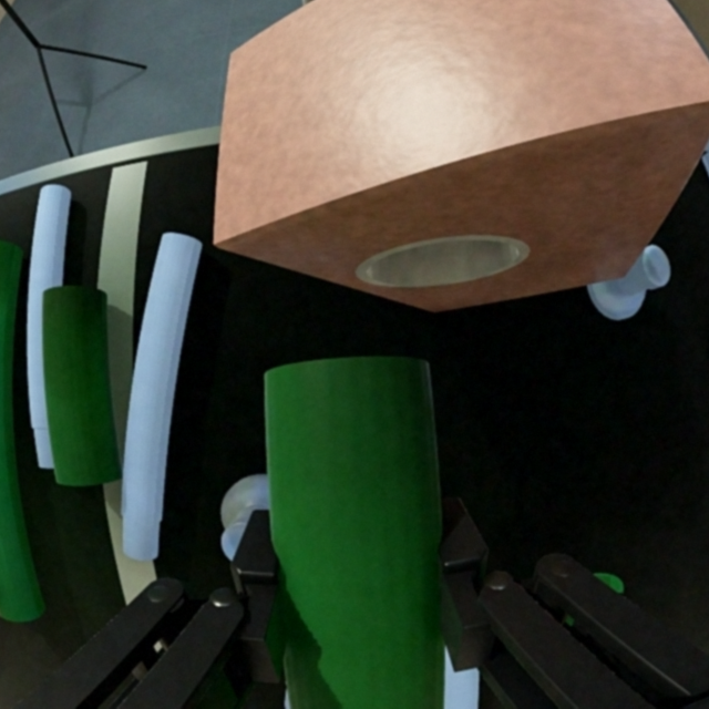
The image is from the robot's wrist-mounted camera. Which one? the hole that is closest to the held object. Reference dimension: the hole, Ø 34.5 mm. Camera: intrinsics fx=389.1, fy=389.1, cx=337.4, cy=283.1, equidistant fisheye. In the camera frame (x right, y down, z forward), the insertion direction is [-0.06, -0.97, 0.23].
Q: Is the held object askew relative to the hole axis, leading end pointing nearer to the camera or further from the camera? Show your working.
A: If it were straight, the held object would be seen about 90° from end-on
It's seen about 81° from end-on
Its back end leans 90 - 81 = 9° nearer to the camera, so its leading end points further from the camera
Final answer: further

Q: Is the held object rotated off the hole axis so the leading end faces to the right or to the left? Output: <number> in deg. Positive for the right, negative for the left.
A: -1

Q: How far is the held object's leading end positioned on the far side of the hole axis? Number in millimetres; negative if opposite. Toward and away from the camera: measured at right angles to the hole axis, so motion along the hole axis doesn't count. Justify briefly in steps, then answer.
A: Leading end at (346, 373), hole at (443, 266)
Gap along the axis ≈ 21.8 mm
Pushed straight in, it lands at (339, 260)
Its miss has a component of 16.5 px nearer to the camera
Scale that way ≈ 1.31 px/mm
Offset = 16.5 / 1.31 = 12.6 mm
Final answer: -12.6

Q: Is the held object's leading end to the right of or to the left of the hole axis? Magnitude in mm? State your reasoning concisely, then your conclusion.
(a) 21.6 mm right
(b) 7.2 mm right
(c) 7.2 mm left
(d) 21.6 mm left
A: Leading end at (346, 373), hole at (443, 266)
Gap along the axis ≈ 21.8 mm
Pushed straight in, it lands at (339, 260)
Its miss has a component of 102.9 px to the left
Scale that way ≈ 4.77 px/mm
Offset = 102.9 / 4.77 = 21.6 mm
Final answer: d
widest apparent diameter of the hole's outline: 153 px
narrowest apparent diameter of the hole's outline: 40 px
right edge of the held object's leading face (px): (428, 364)
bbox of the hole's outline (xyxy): [367, 240, 518, 284]
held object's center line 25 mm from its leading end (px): (355, 506)
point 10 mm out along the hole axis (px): (448, 310)
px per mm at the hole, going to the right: 4.4
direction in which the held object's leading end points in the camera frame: [-0.06, -0.93, 0.37]
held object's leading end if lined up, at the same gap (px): (454, 363)
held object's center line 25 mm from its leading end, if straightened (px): (355, 501)
